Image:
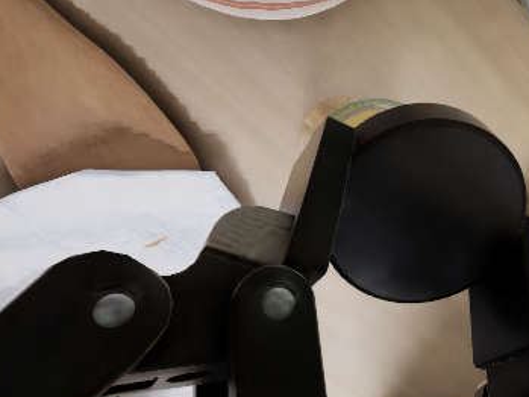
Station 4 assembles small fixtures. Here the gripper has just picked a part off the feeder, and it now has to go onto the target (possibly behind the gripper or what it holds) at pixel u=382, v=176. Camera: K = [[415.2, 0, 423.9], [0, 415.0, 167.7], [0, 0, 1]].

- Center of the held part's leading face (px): (418, 197)
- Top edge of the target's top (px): (381, 102)
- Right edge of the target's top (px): (451, 172)
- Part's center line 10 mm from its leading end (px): (426, 216)
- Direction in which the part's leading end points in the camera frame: [-0.22, -0.41, 0.89]
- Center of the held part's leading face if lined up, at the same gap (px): (403, 195)
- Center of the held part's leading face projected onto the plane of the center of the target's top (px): (395, 177)

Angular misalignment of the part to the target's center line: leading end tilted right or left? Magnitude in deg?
Right, 4 degrees

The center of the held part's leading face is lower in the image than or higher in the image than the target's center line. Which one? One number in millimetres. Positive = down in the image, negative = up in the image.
0.6

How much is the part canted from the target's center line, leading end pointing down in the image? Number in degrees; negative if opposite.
-14

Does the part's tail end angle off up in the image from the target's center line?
No
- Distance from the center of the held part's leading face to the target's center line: 4.2 mm
